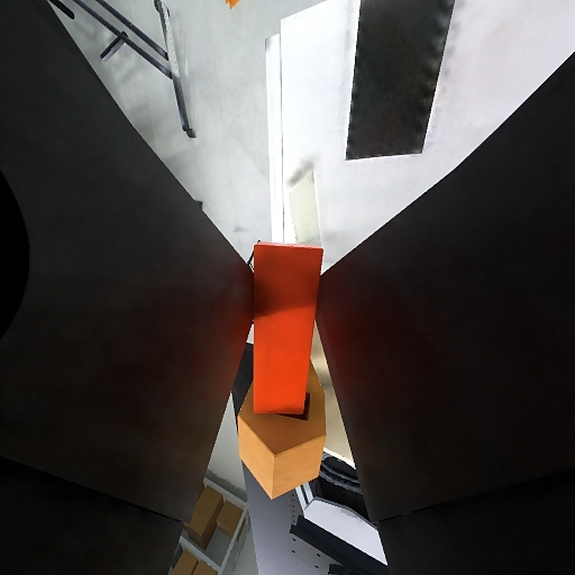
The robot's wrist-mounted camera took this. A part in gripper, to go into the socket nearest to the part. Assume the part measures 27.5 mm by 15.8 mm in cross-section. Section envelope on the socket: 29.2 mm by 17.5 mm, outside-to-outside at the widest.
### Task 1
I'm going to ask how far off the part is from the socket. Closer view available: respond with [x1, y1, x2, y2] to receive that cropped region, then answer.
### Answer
[170, 250, 380, 460]
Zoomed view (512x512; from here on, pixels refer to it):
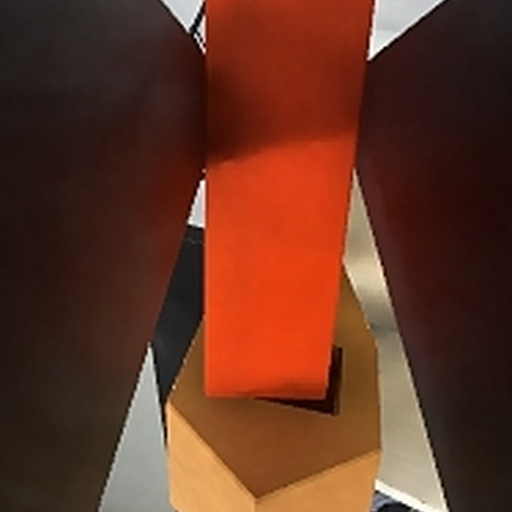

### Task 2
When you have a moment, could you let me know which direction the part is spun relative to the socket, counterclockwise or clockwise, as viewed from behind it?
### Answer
Counterclockwise

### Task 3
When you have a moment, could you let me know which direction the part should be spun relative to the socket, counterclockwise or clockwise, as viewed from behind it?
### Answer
Clockwise

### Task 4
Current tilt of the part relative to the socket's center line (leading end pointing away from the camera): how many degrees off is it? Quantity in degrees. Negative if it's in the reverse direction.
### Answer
-1

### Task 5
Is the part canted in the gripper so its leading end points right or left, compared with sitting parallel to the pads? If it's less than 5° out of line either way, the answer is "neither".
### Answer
neither
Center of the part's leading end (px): (266, 366)
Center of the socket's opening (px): (281, 367)
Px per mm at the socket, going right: 4.1
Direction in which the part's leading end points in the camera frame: [-0.06, 0.95, 0.32]

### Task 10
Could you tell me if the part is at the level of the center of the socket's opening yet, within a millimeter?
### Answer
Yes
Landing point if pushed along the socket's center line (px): (266, 368)
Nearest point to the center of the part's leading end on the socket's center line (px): (281, 365)
